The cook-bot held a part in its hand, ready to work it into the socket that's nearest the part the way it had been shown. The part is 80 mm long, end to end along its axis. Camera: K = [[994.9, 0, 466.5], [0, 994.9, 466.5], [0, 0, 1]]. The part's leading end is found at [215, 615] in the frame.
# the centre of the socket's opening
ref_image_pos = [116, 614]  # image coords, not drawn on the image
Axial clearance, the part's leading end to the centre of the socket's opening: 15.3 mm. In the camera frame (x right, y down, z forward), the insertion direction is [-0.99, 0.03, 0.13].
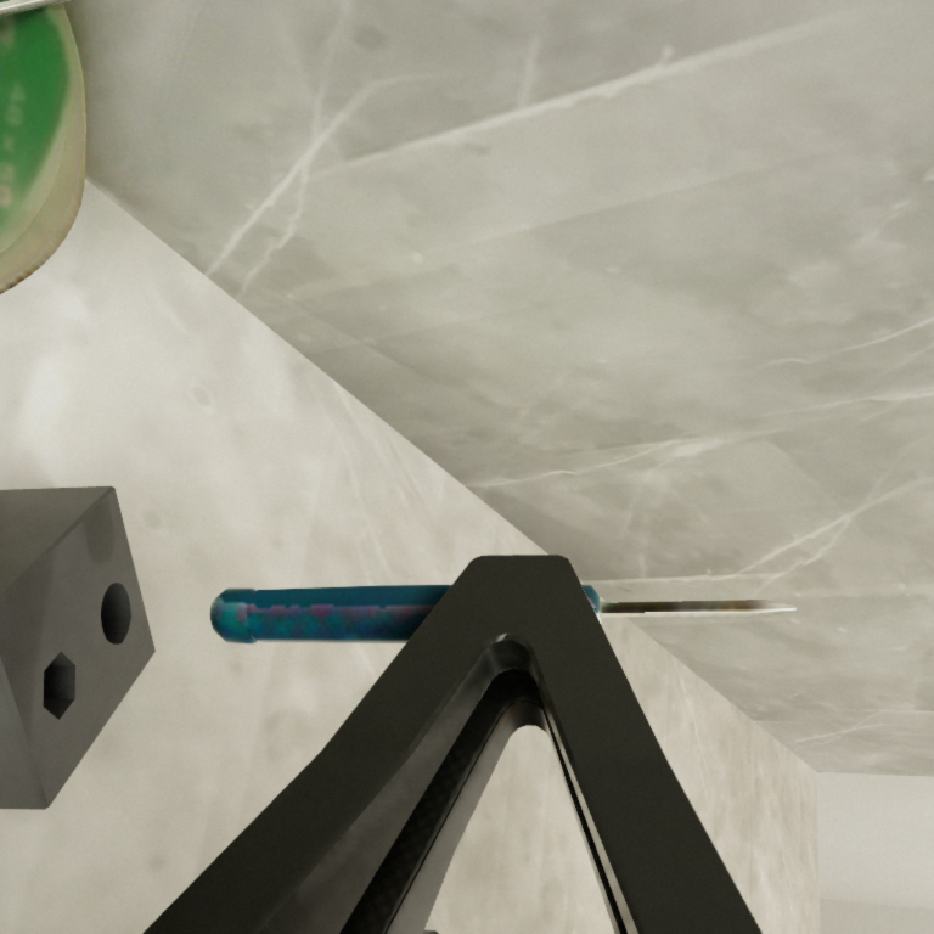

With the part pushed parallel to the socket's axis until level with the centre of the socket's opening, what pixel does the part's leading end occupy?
[115, 617]
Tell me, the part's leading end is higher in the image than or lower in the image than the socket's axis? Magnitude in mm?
0 mm
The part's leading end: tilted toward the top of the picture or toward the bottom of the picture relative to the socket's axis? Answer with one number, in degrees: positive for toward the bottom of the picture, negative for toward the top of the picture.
0
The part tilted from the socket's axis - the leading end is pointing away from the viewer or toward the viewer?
Away
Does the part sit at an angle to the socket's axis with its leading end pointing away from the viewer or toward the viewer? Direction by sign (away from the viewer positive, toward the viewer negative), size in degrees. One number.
+4
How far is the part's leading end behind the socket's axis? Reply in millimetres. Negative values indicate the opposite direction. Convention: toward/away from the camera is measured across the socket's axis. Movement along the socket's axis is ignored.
0
